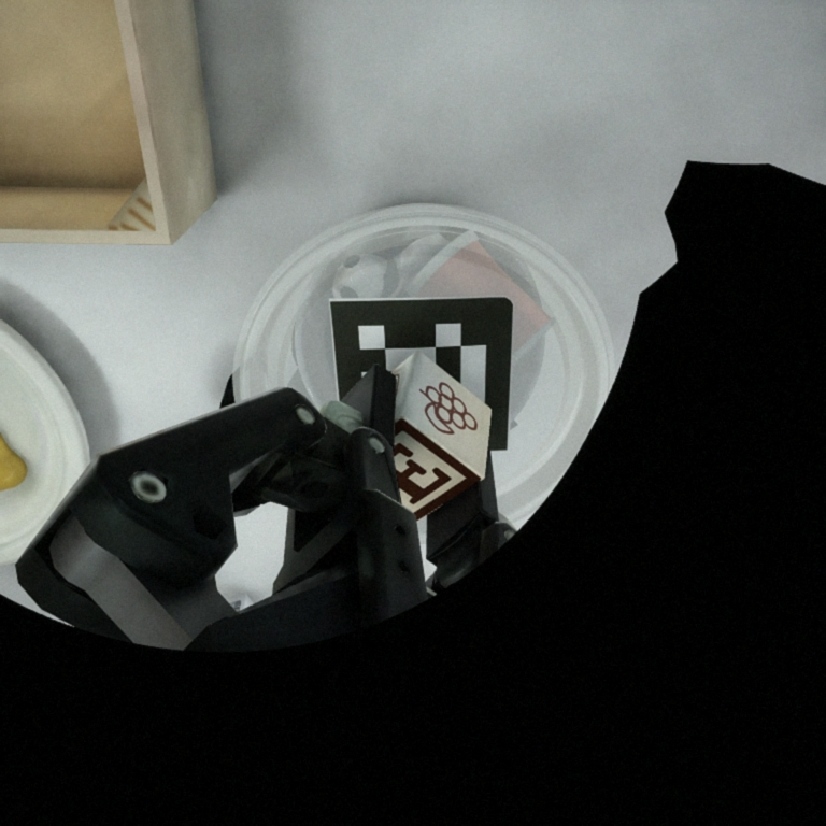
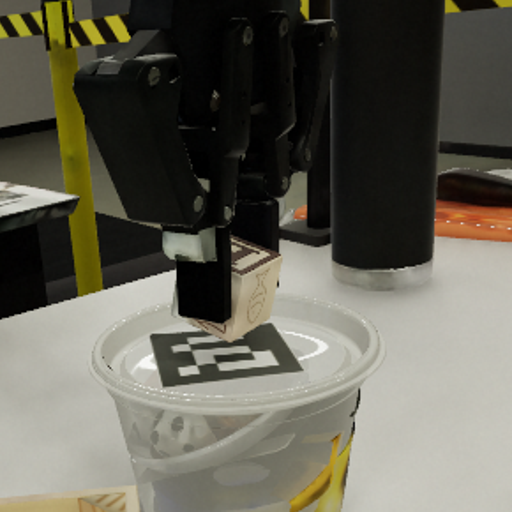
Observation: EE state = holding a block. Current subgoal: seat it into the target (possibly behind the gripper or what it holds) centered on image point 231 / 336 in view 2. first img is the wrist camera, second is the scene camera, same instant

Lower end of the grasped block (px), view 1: (422, 405)
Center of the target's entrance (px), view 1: (424, 403)
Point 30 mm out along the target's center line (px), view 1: (427, 456)
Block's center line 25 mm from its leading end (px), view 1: (409, 463)
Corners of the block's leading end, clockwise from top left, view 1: (354, 402), (418, 347), (492, 408), (426, 455)
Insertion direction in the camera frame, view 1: [-0.01, -0.50, 0.87]
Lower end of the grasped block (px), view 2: (220, 318)
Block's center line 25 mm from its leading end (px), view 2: (230, 262)
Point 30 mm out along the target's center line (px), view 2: (228, 267)
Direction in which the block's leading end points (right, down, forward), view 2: [-0.08, 0.84, 0.53]
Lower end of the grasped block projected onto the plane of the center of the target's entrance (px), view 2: (221, 338)
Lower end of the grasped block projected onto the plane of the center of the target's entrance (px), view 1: (421, 390)
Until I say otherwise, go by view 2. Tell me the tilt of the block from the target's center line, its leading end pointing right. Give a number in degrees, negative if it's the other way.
-12
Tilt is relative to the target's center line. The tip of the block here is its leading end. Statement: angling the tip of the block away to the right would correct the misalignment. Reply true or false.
true
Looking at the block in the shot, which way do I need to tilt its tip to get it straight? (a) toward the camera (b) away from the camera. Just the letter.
a
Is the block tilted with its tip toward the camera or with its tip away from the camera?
It's tilted 8° with its tip away from the camera.
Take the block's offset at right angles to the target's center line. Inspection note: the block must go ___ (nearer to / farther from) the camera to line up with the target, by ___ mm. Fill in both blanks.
Farther from, 1.5 mm
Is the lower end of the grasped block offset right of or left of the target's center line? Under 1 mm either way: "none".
Left
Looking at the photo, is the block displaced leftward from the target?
Yes
